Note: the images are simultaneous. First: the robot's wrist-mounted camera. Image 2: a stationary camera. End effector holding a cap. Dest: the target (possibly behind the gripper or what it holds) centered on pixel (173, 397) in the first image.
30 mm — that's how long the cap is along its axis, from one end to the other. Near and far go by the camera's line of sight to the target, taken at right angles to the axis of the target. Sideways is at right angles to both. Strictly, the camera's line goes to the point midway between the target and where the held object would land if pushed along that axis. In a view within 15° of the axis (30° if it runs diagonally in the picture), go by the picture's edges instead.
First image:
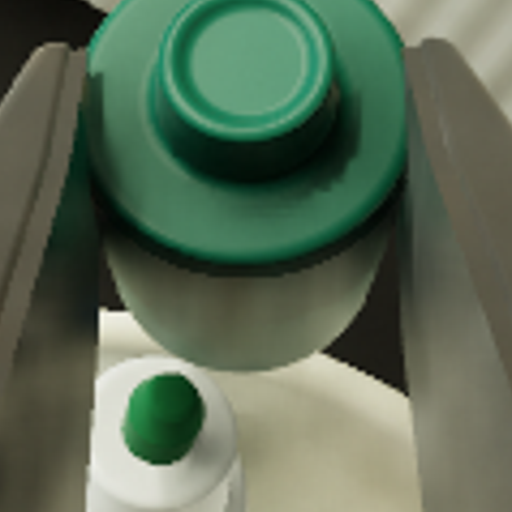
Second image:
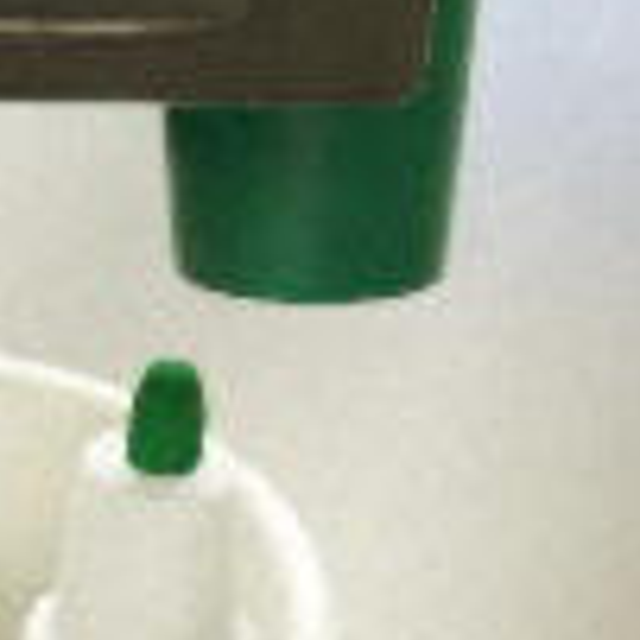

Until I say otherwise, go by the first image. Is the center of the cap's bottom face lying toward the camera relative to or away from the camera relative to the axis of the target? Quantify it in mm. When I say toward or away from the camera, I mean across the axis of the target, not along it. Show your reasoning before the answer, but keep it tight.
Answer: The first image: lower end at [244, 249], target at [173, 397]
The second image: lower end at [307, 273], target at [170, 365]
Let g be the gap along the axis, d the offset away from the first image's camera, and s the offset to the right in the first image
s ≈ -1.1 mm
In the first image it looks 10.4 mm out along the axis: 0.27 g + 0.96 d + 0.01 s = 10.4
In the second image it looks 5.5 mm out along the axis: 0.89 g - 0.15 d - 0.42 s = 5.5
Solving: g = 7.1 mm, d = 8.8 mm
Final answer: Away, 8.8 mm

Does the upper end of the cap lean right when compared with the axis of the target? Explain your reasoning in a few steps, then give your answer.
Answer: Lower end at [244, 249]
20 mm back along its center line: [241, 125]
If it were straight, that would be at [305, 148]
The difference has a component of 66.1 px left
At about 17.72 px/mm, that's 66.1 / 17.72 = 3.7 mm
Its upper end leans asin(3.7 / 20) = 11° that way, so its lower end points right
Final answer: No
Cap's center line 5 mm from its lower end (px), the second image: [311, 194]
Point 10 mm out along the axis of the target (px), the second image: [169, 223]
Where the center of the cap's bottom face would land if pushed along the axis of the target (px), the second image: [304, 376]
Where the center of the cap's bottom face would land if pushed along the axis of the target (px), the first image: [225, 280]

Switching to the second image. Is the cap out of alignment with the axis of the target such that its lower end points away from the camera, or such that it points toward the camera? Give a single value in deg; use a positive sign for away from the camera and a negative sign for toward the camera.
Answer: -11

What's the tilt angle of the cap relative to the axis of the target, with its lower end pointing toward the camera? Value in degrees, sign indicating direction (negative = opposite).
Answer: +11

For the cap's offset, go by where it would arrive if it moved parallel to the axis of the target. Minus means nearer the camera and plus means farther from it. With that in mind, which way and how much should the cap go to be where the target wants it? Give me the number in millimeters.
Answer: +1.6 mm

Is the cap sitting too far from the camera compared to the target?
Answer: No
